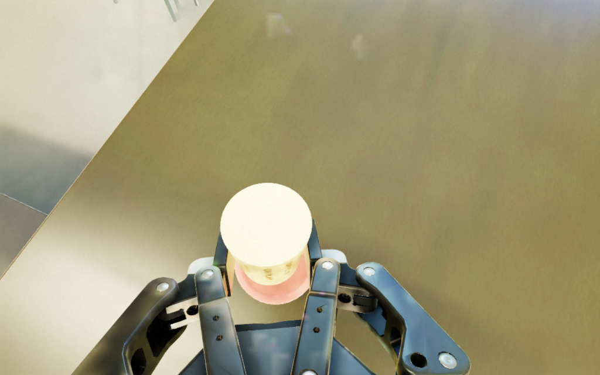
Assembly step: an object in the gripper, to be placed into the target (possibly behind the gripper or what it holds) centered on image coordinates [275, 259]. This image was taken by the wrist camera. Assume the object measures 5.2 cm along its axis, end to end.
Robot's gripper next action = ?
Tilt the object's tail end 4.0° left and 7.1° down in the image, pivoting on its lower end. Move the object 3.3 mm right. Then guide it straight in.
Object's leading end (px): (270, 255)
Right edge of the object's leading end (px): (299, 256)
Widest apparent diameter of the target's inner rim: 72 px
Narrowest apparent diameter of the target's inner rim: 69 px
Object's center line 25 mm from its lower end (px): (268, 241)
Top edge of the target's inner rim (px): (276, 225)
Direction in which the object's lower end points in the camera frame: [-0.04, 0.51, 0.86]
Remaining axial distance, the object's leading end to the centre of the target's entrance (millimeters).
Hard to tell when looking along the axis: probably 0 to 8 mm. A side view would help.
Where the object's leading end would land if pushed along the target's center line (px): (270, 257)
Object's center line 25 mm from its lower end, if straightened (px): (265, 246)
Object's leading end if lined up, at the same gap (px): (275, 258)
